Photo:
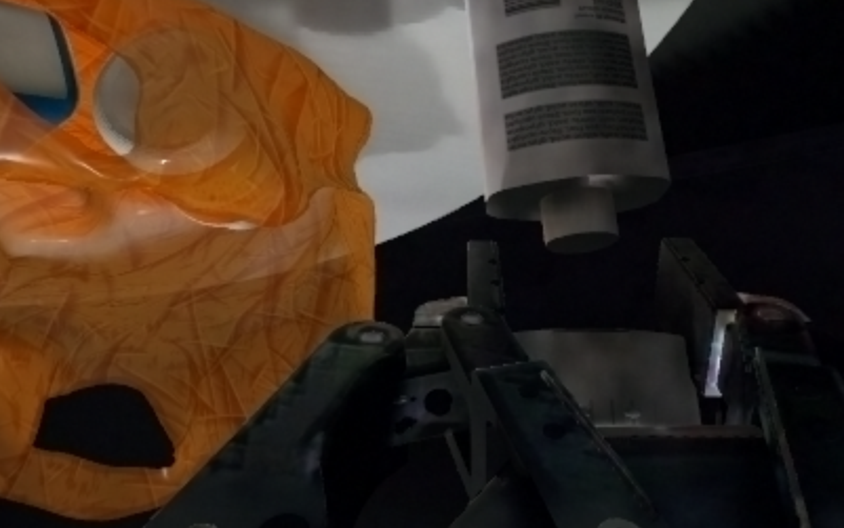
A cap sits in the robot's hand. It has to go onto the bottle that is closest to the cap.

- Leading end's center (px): (585, 346)
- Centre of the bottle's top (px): (582, 243)
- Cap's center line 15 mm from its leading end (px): (589, 410)
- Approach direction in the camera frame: [-0.07, -0.95, 0.30]
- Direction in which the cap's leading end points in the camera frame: [0.02, -0.91, 0.42]
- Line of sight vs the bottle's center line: 74°
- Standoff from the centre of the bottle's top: 25 mm
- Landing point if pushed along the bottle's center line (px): (571, 244)

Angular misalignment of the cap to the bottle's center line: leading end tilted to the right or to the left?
Right

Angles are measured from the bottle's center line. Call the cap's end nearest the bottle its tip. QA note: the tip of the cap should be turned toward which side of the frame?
Left

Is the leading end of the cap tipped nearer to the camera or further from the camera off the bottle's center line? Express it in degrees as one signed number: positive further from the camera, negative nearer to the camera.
9

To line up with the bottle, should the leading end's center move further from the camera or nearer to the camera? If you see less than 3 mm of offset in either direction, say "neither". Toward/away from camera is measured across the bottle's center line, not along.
neither
